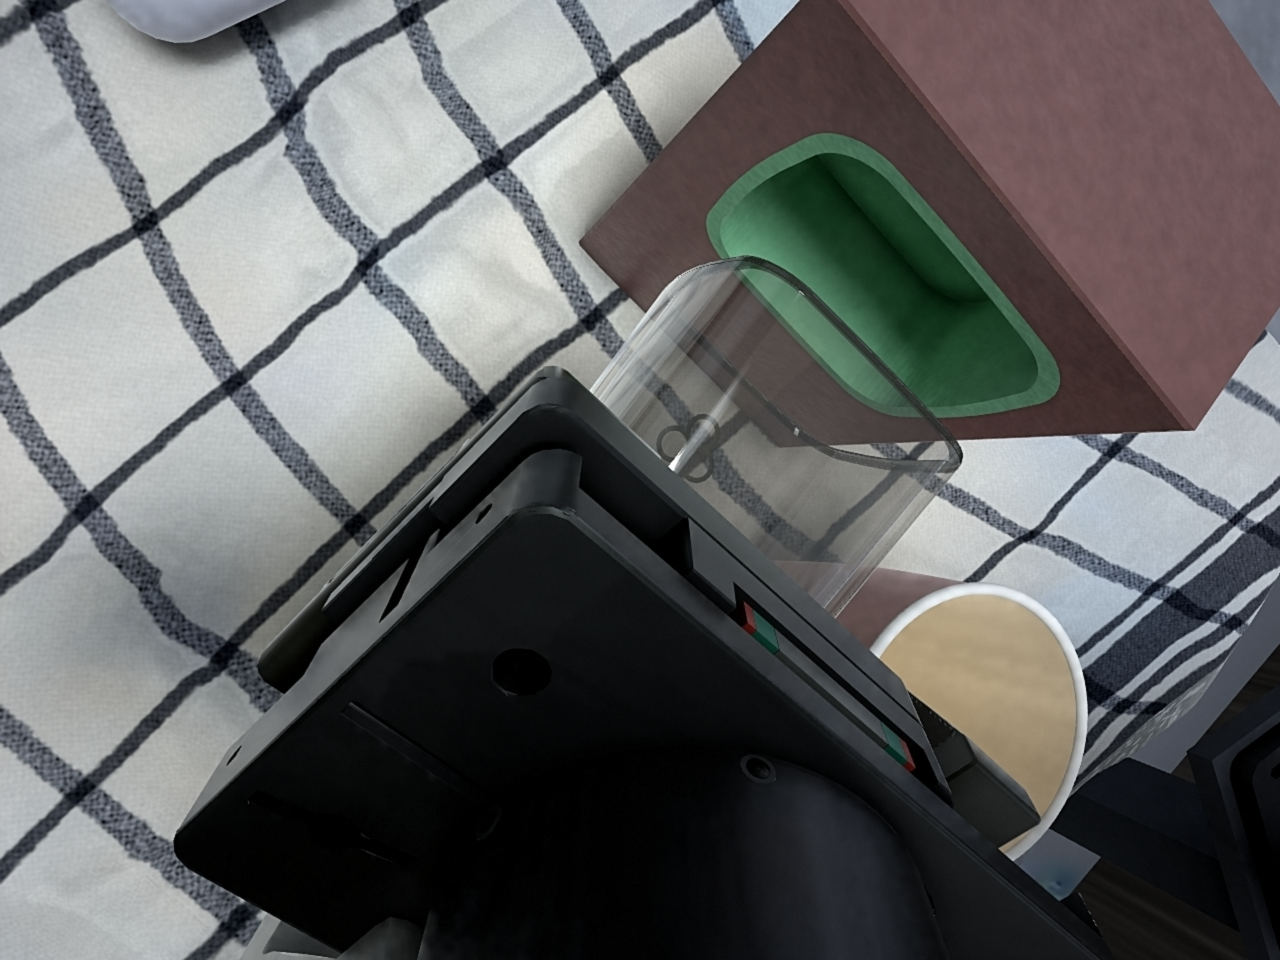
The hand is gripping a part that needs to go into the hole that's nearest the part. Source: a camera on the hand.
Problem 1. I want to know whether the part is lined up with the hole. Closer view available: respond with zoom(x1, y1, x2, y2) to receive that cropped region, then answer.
zoom(560, 0, 1280, 720)
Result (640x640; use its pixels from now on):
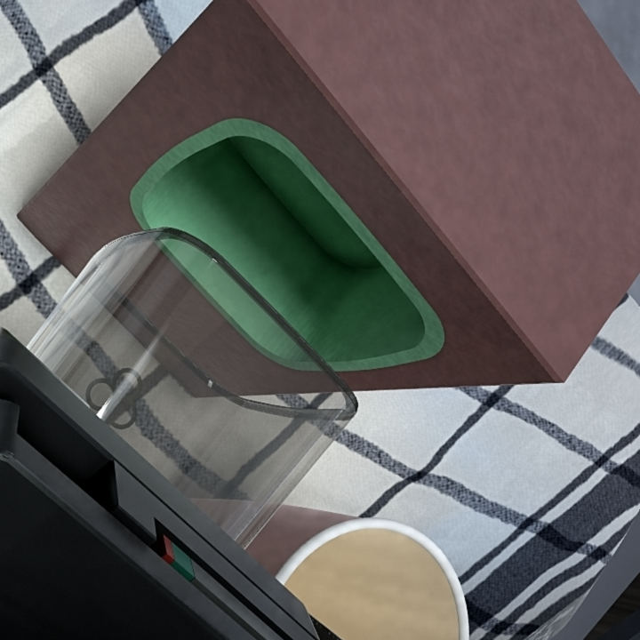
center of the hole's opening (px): x=268, y=267
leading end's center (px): x=214, y=329
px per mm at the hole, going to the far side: 2.1
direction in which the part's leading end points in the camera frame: [0.61, -0.78, 0.12]
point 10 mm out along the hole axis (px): x=245, y=295
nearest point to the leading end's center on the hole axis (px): x=215, y=331
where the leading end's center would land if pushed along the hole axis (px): x=267, y=265
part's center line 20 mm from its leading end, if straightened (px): x=165, y=389
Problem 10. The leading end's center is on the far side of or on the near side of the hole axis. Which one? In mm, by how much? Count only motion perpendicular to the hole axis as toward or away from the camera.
0.5 mm to the near side
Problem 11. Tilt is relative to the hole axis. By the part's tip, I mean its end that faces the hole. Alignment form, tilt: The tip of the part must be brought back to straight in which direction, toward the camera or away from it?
The tip must be brought back 4.1° away from the camera.
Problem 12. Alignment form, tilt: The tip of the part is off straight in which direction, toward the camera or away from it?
The tip is off straight by 4.1° toward the camera.
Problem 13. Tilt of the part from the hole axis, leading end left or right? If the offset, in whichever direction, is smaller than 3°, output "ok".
ok
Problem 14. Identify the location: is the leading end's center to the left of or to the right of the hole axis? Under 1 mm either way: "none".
none
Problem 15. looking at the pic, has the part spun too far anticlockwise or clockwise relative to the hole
clockwise
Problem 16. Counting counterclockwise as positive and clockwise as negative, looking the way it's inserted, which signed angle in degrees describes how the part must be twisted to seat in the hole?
2.3°
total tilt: 4.5°
